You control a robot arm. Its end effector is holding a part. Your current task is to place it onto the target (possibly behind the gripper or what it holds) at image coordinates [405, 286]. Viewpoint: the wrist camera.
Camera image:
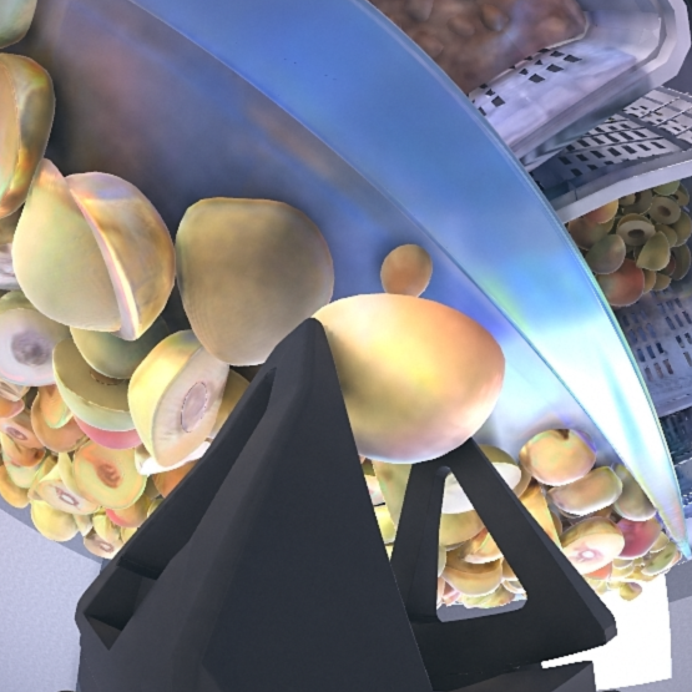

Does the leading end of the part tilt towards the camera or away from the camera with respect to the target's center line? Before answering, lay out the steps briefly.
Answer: Leading end at (400, 366)
20 mm back along its center line: (388, 434)
If it were straight, that would be at (395, 431)
The difference has a component of 3.8 px away from the camera
At about 1.94 px/mm, that's 3.8 / 1.94 = 2.0 mm
Its back end leans asin(2.0 / 20) = 6° that way, so its leading end points towards the camera
=> Towards
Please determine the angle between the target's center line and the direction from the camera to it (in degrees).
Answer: 39 degrees
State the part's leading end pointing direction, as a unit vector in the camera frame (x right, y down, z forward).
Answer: [0.17, -0.78, 0.61]
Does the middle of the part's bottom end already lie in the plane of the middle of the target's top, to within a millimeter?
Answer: No
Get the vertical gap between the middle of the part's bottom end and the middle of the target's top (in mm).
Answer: 34.1 mm
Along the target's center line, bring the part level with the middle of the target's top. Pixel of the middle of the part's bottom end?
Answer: (404, 286)
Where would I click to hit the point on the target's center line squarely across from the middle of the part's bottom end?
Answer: (401, 366)
